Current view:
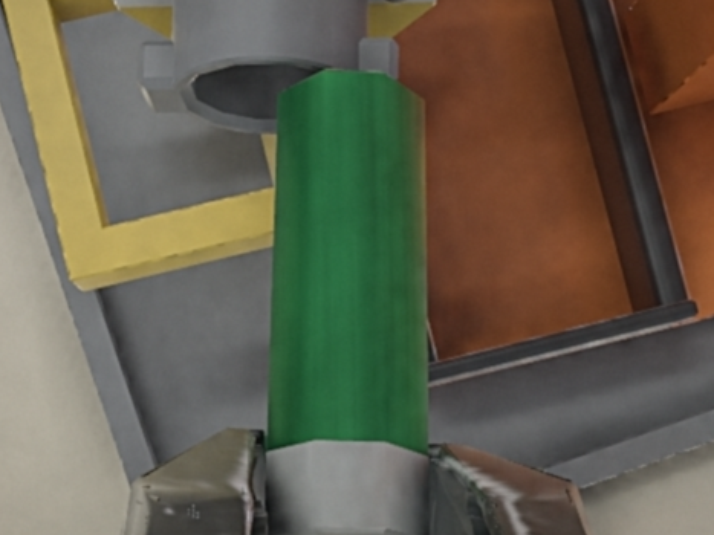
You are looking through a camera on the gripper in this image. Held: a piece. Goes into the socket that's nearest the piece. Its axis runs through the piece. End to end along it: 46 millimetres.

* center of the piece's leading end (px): (349, 106)
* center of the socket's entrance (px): (268, 100)
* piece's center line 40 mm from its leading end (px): (344, 507)
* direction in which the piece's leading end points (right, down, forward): [0.02, -0.95, 0.31]
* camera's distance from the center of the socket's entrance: 12.5 cm
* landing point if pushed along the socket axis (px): (349, 84)
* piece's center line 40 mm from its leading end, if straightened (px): (345, 517)

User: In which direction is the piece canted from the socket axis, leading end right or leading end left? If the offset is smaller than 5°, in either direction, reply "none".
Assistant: none

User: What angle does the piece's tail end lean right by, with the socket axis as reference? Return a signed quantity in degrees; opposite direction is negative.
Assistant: 0

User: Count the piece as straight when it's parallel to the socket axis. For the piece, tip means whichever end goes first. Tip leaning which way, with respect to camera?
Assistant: Away from the camera.

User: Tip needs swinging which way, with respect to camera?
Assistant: Toward the camera.

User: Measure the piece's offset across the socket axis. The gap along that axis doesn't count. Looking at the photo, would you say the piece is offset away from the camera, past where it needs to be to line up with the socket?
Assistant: No
